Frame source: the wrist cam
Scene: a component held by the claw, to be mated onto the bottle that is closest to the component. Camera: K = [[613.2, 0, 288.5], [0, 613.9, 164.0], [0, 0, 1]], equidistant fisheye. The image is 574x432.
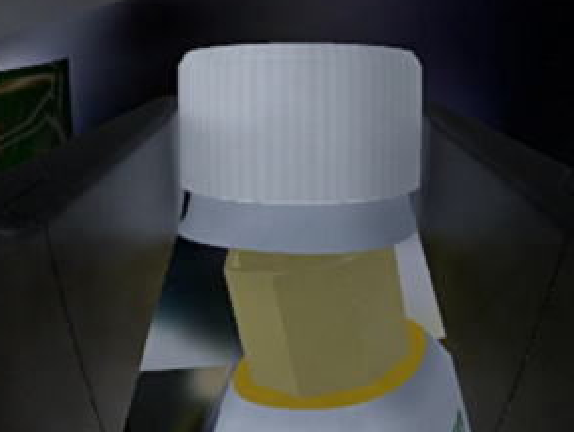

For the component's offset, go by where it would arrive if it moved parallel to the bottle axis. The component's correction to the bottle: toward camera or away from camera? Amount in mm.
Away from camera, 11.7 mm.

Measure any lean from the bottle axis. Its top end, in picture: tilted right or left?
right

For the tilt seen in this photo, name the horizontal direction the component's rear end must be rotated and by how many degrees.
Left, 11.5°

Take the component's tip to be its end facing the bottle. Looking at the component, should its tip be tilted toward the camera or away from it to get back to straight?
away

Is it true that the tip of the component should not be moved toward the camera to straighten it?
Yes
